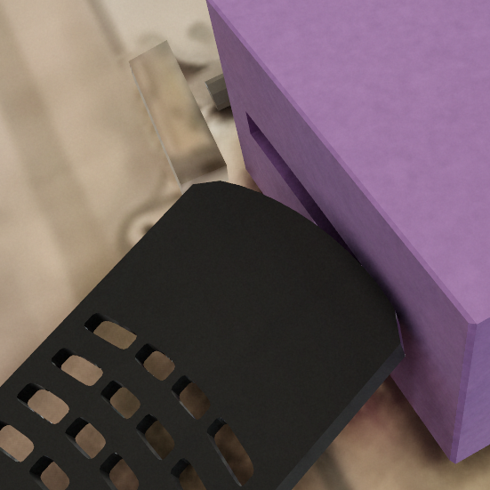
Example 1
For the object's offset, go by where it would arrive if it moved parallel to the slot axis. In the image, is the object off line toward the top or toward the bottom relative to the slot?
Toward the bottom

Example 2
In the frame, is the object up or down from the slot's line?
It's down from the line in the frame.

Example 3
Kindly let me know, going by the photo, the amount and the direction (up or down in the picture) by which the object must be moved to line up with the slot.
Up, 4.7 mm

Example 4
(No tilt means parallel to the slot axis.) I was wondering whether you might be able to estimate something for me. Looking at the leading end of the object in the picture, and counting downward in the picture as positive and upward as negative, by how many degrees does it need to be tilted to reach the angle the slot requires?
+19°

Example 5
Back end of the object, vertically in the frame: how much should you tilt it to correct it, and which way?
19°, up

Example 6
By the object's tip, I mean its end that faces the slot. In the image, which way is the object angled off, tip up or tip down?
Tip up

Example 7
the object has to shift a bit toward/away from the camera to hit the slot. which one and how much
away, 9.8 mm

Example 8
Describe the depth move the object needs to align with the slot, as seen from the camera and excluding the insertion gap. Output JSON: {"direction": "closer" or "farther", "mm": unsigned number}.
{"direction": "farther", "mm": 9.8}
